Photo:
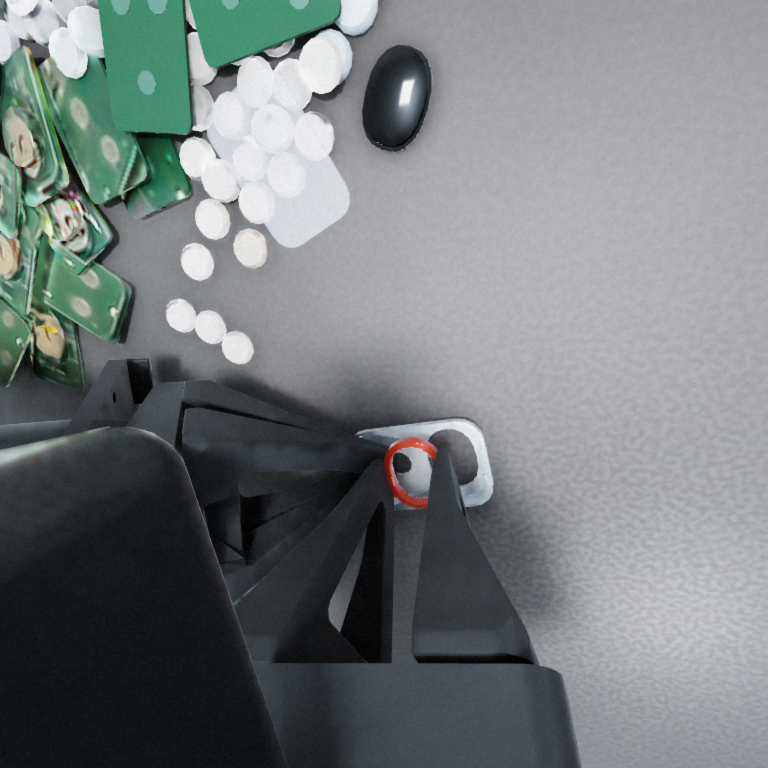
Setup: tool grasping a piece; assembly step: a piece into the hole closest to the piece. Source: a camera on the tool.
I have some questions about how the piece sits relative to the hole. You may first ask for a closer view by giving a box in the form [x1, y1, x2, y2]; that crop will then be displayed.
[260, 340, 530, 610]
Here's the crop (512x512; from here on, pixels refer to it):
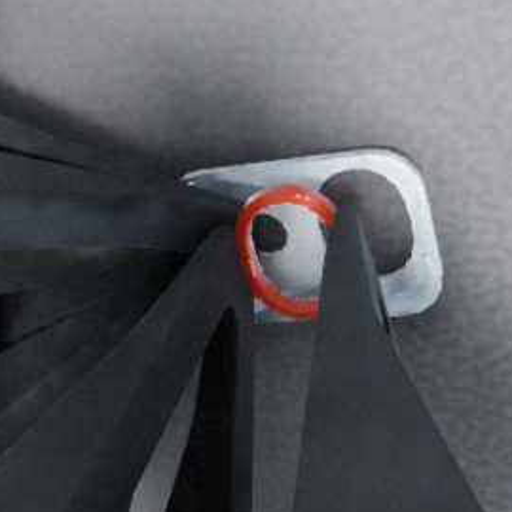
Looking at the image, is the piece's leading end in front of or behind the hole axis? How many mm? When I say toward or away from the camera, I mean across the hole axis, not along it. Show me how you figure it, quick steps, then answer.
Leading end at [297, 247], hole at [300, 244]
Gap along the axis ≈ 4.7 mm
Pushed straight in, it lands at [301, 235]
Its miss has a component of 9.1 px toward the viewer
Scale that way ≈ 4.18 px/mm
Offset = 9.1 / 4.18 = 2.2 mm
So: in front, 2.2 mm
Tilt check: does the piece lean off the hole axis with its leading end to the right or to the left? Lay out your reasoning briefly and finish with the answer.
Leading end at [297, 247]
10 mm back along its center line: [289, 277]
If it were straight, that would be at [286, 277]
The difference has a component of 3.0 px to the right
At about 5.5 px/mm, that's 3.0 / 5.5 = 0.5 mm
Its rear end leans asin(0.5 / 10) = 3° that way, so its leading end points to the left
So: left
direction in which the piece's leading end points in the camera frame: [0.21, -0.36, 0.91]
